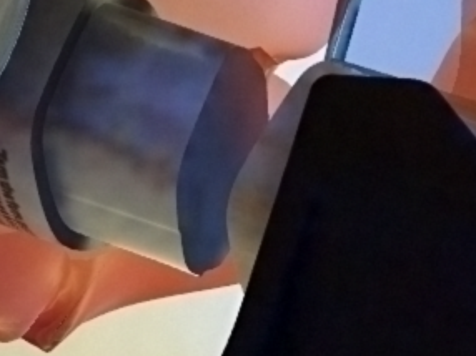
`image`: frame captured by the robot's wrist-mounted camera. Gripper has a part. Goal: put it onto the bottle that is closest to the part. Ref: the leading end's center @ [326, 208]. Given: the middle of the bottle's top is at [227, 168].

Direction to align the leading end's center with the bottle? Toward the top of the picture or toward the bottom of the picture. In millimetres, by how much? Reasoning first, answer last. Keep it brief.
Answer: Leading end at [326, 208], bottle at [227, 168]
Gap along the axis ≈ 12.5 mm
Pushed straight on, it lands at [229, 174]
Its miss has a component of 5.1 px toward the bottom of the picture
Scale that way ≈ 8.38 px/mm
Offset = 5.1 / 8.38 = 0.6 mm
Final answer: 0.6 mm up
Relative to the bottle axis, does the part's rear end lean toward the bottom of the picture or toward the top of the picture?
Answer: Down
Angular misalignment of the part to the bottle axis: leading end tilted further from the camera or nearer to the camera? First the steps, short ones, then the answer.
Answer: If it were straight, the part would be seen about 82° from end-on
It's seen about 66° from end-on
Its rear end leans 82 - 66 = 16° nearer to the camera, so its leading end points further from the camera
Final answer: Further
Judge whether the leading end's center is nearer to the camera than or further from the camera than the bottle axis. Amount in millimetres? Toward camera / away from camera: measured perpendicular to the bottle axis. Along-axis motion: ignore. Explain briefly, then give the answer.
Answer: Leading end at [326, 208], bottle at [227, 168]
Gap along the axis ≈ 12.5 mm
Pushed straight on, it lands at [229, 174]
Its miss has a component of 3.8 px further from the camera
Scale that way ≈ 1.88 px/mm
Offset = 3.8 / 1.88 = 2.0 mm
Final answer: 2.0 mm further
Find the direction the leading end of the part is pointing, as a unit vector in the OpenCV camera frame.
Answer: [-0.80, -0.39, 0.46]
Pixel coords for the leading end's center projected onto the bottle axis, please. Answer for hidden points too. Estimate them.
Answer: [326, 202]
